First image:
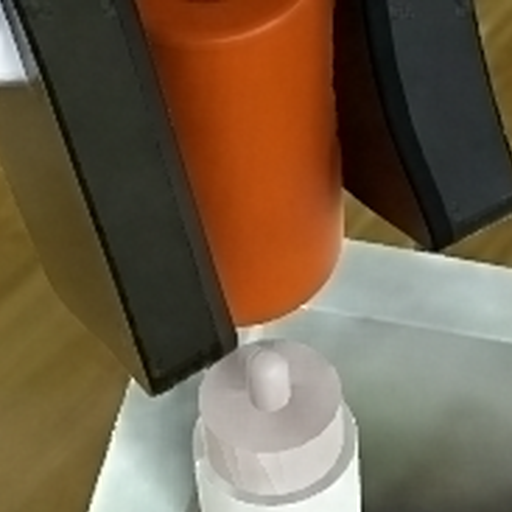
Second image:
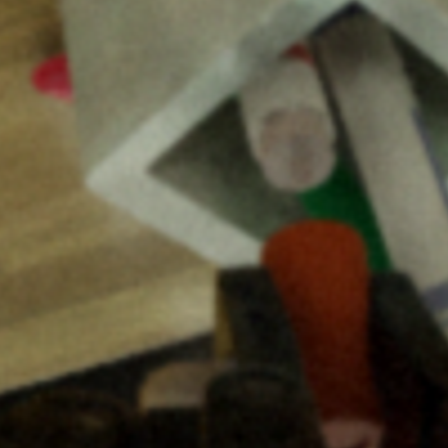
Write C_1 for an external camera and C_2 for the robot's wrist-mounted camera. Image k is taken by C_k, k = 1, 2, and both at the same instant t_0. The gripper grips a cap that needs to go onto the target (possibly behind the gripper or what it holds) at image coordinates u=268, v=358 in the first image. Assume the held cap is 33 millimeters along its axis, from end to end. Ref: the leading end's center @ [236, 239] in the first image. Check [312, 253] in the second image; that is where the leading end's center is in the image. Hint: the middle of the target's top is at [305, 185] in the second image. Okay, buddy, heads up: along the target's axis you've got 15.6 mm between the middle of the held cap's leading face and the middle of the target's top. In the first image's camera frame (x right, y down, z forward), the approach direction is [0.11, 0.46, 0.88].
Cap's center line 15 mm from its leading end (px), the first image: [226, 120]
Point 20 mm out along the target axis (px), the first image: [284, 209]
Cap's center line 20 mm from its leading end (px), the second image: [327, 364]
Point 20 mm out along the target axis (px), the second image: [333, 283]
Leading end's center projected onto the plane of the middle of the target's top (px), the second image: [291, 177]
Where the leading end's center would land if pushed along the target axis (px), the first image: [228, 352]

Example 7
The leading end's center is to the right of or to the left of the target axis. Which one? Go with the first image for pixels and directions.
Left

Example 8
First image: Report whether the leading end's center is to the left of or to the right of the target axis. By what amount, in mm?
3.3 mm left

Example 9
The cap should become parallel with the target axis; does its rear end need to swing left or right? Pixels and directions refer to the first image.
Right

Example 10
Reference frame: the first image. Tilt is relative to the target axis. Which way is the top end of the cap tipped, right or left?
It's tipped left.

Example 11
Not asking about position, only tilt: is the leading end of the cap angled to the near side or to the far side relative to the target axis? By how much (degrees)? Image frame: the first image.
4° to the far side

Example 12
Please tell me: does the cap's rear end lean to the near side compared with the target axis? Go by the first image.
Yes

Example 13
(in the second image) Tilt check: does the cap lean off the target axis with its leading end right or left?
Right

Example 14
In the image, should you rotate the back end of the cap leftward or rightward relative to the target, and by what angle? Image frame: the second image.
Rightward, 6°

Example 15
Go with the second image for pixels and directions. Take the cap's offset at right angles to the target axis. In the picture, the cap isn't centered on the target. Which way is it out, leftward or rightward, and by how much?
Leftward, 1.8 mm
